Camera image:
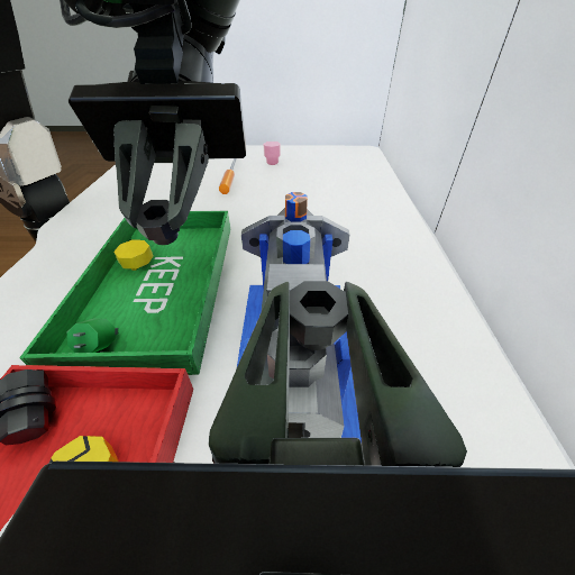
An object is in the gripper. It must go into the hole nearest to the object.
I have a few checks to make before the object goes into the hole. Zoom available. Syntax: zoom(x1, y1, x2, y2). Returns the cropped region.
zoom(230, 270, 350, 390)
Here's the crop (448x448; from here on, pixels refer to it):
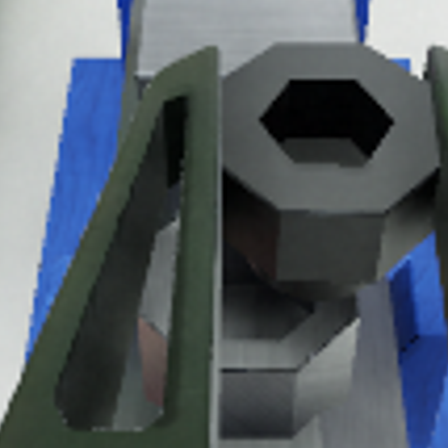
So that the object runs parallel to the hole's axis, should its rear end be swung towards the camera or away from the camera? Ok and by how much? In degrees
away, 1°
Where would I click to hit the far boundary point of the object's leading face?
(316, 188)
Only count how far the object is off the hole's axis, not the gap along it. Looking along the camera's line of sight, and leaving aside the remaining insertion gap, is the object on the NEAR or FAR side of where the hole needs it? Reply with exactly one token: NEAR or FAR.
FAR
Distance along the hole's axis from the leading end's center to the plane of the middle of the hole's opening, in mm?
5.0 mm
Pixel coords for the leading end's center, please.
(315, 243)
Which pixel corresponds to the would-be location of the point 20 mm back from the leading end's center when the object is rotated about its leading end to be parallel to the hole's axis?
(325, 123)
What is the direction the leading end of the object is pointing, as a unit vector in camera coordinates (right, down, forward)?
[0.00, 0.72, 0.69]
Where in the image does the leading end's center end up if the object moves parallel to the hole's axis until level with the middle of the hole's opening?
(312, 269)
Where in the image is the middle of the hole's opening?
(247, 277)
